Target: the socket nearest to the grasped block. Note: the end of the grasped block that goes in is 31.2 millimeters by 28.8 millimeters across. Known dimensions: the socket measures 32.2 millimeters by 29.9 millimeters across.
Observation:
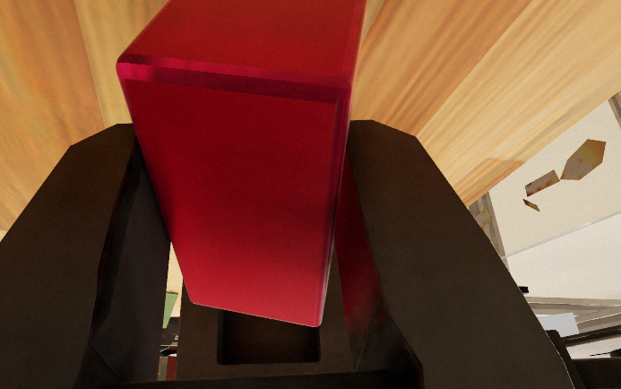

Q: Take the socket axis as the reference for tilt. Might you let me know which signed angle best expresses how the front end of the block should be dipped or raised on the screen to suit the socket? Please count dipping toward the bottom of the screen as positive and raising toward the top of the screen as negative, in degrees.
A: -15°
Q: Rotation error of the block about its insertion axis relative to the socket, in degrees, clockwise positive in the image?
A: +13
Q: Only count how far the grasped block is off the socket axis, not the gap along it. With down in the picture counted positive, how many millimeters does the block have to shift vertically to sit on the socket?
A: 4.0 mm
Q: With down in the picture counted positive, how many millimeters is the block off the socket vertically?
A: -4.0 mm
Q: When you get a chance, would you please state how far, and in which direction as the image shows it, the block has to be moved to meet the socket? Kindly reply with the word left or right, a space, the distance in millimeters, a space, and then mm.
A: left 1.8 mm
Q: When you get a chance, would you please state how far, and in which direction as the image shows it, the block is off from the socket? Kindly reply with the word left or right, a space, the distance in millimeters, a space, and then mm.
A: right 1.8 mm
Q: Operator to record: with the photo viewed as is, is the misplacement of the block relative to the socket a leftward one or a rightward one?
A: Rightward
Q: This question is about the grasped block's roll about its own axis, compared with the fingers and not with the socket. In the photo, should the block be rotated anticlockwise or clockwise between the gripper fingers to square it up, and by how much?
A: It should be rotated 15° anticlockwise between the fingers.
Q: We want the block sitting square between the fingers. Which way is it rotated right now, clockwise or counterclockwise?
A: Right now it's rotated clockwise, by 15°.
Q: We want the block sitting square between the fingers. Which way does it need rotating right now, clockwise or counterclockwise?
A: It needs rotating counterclockwise, by 15°.
